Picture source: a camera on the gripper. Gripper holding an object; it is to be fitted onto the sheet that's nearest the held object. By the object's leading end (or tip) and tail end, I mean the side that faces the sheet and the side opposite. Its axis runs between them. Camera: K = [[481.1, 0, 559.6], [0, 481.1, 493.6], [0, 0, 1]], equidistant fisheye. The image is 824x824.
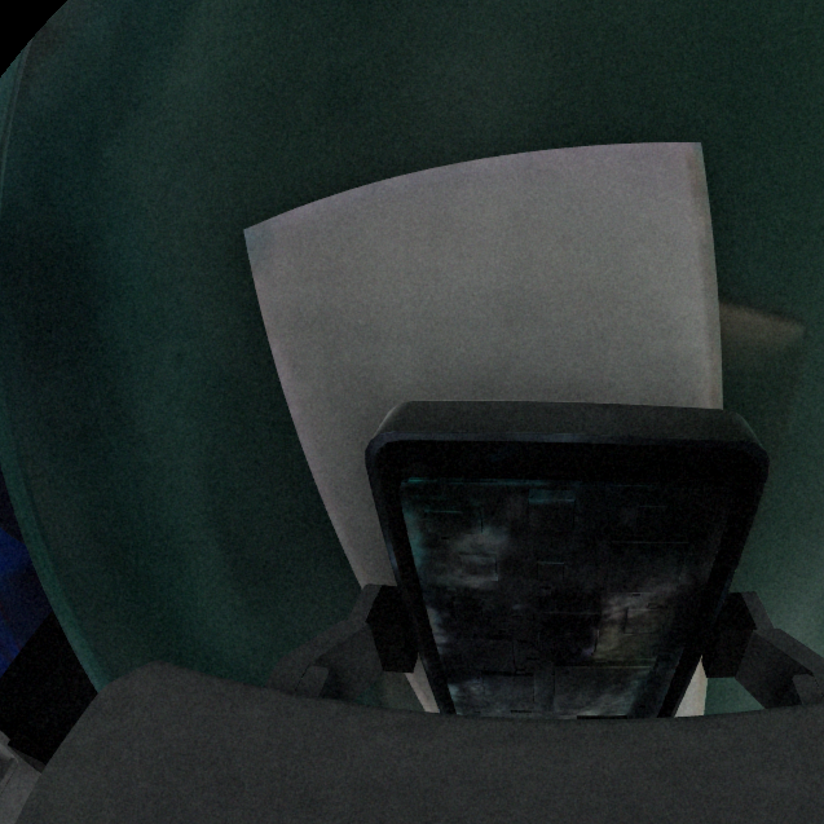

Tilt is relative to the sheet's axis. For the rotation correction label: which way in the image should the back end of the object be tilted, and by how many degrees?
Right, 11°
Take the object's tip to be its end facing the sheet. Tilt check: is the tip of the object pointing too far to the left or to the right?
right
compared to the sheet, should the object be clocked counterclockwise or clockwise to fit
counterclockwise
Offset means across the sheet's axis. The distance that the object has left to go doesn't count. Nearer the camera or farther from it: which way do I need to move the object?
Farther from it.
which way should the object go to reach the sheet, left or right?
left
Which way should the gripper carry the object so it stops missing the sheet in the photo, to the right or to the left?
It should carry it to the left.
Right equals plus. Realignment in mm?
-2.5 mm
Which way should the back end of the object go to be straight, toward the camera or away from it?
Toward the camera, by 8°.
